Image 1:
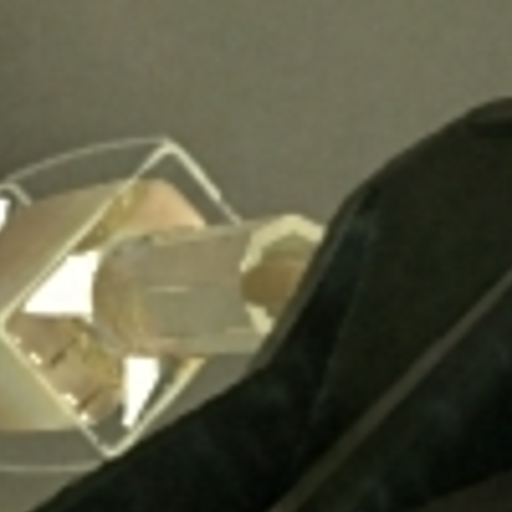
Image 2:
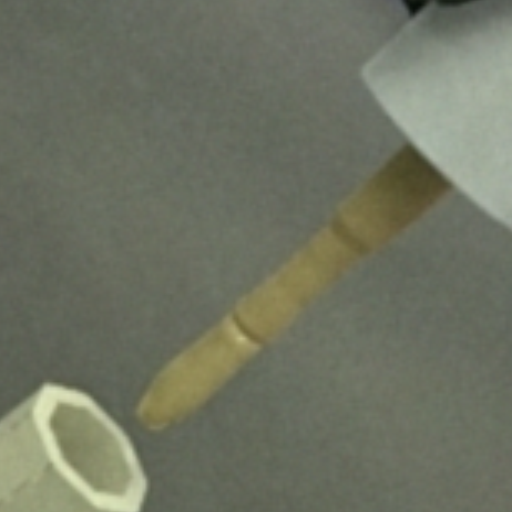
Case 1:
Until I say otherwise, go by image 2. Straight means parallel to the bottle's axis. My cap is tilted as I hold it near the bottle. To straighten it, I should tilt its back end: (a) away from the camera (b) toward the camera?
b
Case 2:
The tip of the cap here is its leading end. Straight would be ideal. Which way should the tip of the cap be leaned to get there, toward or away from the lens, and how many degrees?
Away from the lens, 3.6°
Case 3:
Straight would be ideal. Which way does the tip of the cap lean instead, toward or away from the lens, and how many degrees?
Toward the lens, 3.6°
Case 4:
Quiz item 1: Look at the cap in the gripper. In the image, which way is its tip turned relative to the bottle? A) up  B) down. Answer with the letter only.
B
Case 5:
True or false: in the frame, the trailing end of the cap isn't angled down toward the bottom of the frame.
True
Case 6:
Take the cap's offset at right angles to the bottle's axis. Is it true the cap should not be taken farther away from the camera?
Yes
